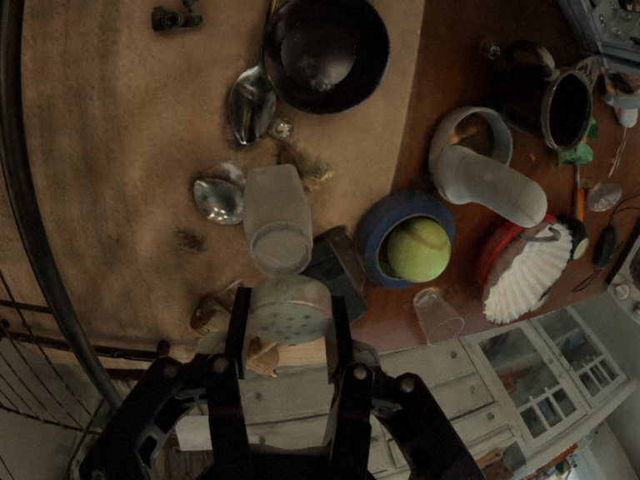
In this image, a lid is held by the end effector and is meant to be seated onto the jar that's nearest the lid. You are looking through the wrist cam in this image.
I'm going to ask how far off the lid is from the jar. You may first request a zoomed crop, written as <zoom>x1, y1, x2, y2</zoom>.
<zoom>180, 200, 350, 370</zoom>
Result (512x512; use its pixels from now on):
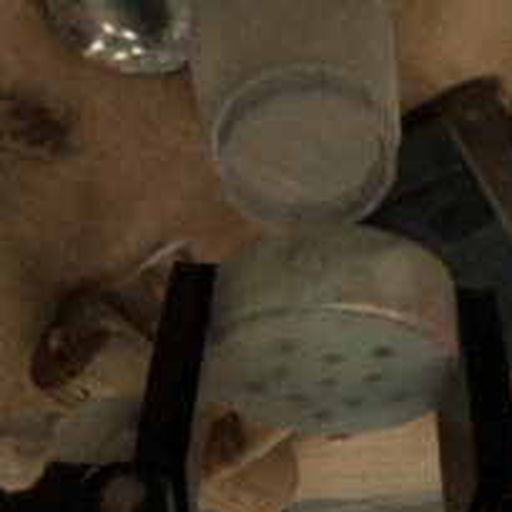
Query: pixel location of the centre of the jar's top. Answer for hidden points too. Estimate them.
(308, 168)
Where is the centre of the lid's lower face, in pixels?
(329, 297)
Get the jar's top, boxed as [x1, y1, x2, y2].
[218, 91, 396, 237]
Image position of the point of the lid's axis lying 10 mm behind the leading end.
(328, 349)
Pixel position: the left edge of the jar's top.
(219, 181)
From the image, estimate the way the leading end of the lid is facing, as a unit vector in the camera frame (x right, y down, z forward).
[-0.05, -0.68, 0.73]
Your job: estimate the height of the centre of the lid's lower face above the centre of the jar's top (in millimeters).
36.5 mm
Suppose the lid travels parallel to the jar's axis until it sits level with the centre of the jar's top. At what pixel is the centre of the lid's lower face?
(309, 168)
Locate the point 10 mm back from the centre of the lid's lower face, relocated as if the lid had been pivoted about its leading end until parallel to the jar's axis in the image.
(337, 341)
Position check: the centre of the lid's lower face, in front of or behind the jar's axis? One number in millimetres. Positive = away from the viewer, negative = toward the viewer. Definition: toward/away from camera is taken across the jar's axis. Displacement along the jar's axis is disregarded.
-0.1
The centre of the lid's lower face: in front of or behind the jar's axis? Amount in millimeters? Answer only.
in front, 0.1 mm
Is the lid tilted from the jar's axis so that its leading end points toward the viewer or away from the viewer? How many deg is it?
toward, 9°
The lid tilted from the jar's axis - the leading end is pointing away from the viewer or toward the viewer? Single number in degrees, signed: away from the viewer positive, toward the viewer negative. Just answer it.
-9
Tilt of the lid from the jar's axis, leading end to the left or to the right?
right
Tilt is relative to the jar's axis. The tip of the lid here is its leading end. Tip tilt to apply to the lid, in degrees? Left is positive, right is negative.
+8°
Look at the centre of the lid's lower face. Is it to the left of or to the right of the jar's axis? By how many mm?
right, 0.1 mm
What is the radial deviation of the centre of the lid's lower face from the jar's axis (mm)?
0.2 mm
